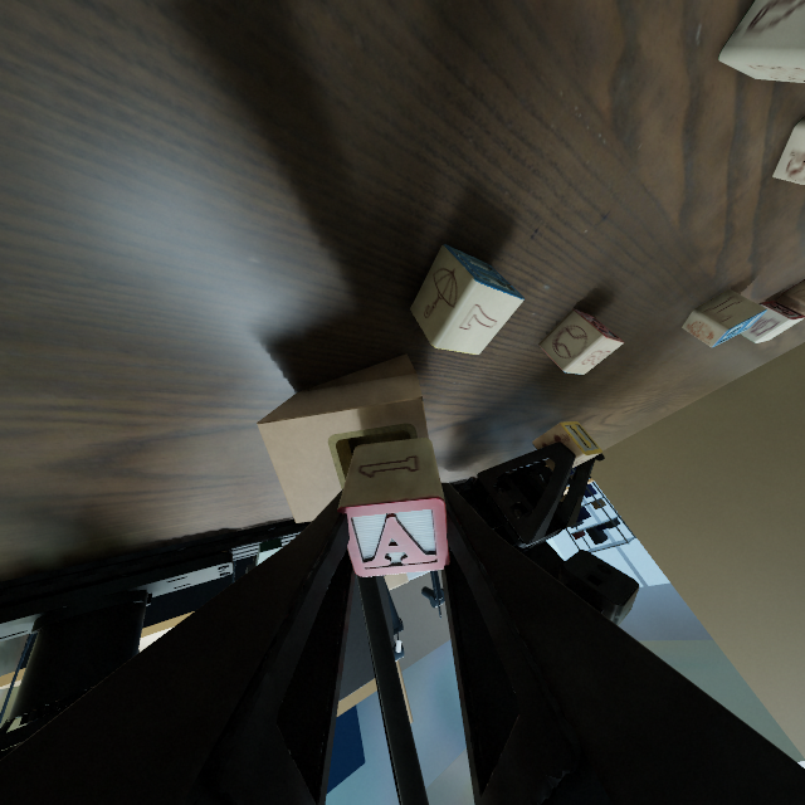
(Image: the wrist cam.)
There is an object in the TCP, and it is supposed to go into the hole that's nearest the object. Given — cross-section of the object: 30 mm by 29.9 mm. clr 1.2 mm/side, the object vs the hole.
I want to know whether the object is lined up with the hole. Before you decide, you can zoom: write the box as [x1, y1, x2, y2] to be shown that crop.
[320, 350, 540, 570]
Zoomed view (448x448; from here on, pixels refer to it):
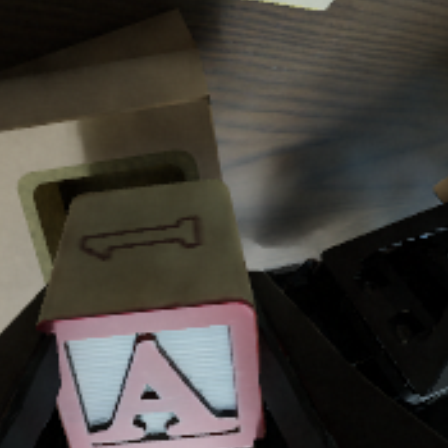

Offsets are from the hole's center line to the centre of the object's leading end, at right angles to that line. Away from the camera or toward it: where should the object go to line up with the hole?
Away from it

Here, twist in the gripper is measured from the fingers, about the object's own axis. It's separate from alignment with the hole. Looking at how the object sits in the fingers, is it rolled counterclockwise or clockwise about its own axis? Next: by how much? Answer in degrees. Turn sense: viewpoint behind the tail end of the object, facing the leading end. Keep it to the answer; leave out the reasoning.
Counterclockwise, 7°

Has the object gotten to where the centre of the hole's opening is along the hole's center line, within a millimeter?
No

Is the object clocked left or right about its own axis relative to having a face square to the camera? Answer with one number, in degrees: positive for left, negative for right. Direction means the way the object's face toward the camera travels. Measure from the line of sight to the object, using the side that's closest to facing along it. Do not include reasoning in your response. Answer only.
8

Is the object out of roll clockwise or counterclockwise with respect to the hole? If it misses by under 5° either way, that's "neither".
neither

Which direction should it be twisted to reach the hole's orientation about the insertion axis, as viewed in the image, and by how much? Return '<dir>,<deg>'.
counterclockwise,2

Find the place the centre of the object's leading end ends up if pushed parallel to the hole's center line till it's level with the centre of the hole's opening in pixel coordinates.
(158, 223)

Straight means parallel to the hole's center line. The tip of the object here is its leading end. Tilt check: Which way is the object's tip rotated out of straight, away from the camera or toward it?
The tip is rotated 4° toward the camera.

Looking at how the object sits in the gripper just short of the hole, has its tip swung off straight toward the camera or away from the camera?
Its tip has swung 4° toward the camera.

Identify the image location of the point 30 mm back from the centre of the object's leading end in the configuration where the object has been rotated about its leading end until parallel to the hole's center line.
(154, 376)

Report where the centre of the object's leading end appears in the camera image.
(158, 250)

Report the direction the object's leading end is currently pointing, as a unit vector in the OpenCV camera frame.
[-0.01, -0.40, 0.92]

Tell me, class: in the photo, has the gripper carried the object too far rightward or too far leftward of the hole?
It has carried it too far rightward.

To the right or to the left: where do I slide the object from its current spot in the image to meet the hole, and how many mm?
To the left, 7.8 mm

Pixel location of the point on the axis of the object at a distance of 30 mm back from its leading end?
(156, 387)

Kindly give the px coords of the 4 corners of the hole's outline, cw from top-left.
(29, 185), (182, 161), (205, 290), (65, 309)

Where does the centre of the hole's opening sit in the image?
(120, 239)

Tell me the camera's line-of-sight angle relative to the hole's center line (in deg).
34°

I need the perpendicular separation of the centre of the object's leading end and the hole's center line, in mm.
9.3 mm
